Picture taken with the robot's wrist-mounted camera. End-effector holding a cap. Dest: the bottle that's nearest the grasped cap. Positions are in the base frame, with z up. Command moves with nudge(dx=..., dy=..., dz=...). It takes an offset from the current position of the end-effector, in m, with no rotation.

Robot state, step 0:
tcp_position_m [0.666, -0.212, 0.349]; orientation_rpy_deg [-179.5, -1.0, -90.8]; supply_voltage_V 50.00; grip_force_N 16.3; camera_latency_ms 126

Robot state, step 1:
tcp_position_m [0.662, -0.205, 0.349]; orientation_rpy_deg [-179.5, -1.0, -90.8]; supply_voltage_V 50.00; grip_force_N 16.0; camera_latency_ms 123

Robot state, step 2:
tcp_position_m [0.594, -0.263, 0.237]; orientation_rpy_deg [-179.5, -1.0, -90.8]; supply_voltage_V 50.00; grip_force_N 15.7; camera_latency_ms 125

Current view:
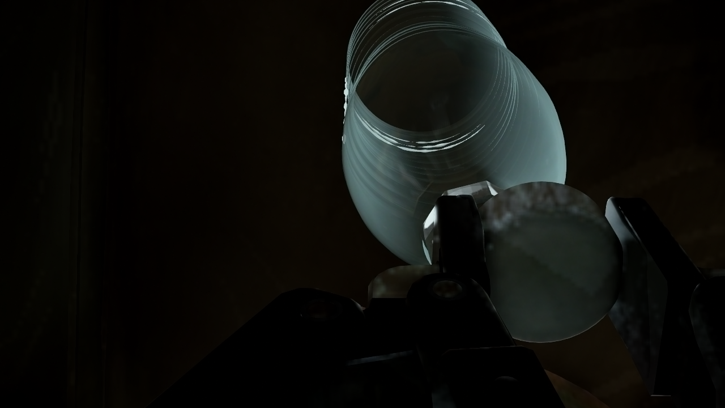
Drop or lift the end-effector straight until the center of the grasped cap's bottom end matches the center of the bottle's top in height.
nudge(dx=0.000, dy=0.000, dz=-0.016)
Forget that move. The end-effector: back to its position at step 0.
nudge(dx=0.072, dy=0.051, dz=0.112)
